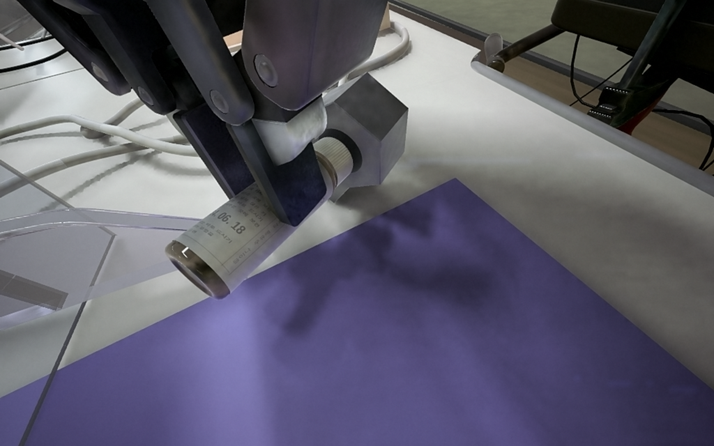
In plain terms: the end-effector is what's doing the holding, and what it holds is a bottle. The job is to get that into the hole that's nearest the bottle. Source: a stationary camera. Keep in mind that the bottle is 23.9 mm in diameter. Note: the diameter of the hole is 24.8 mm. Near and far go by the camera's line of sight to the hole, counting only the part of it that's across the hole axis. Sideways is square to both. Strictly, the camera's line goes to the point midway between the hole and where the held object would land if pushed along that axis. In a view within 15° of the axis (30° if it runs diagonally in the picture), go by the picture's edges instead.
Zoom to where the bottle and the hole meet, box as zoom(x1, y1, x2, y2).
zoom(120, 90, 370, 340)
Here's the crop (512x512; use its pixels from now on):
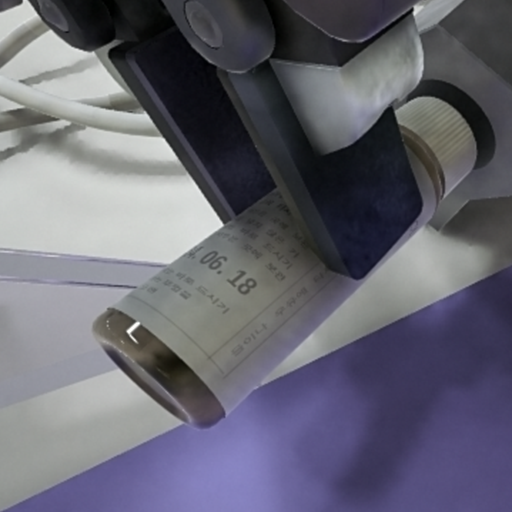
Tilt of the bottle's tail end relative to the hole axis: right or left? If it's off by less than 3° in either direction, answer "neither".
left
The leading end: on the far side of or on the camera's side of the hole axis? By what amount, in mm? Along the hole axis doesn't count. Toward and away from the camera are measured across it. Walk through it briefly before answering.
Leading end at (440, 137), hole at (450, 127)
Gap along the axis ≈ 3.8 mm
Pushed straight in, it lands at (449, 128)
Its miss has a component of 1.4 px away from the camera
Scale that way ≈ 2.68 px/mm
Offset = 1.4 / 2.68 = 0.5 mm
=> far side, 0.5 mm
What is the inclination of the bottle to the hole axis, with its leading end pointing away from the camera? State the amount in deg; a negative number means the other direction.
5
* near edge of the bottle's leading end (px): (462, 114)
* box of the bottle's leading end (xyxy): [404, 94, 478, 176]
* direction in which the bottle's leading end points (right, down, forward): [0.53, -0.62, 0.58]
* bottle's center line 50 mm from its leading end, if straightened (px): (295, 292)
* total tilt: 7°
